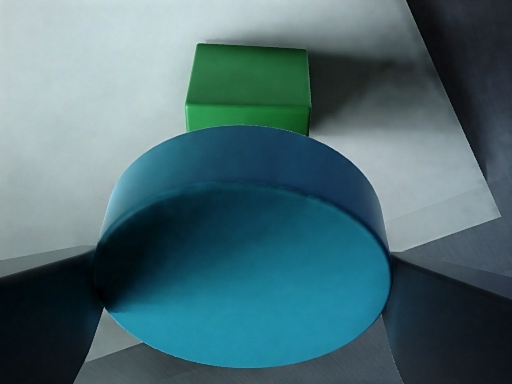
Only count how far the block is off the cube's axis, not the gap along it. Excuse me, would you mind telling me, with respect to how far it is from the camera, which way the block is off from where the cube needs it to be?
Too near the camera
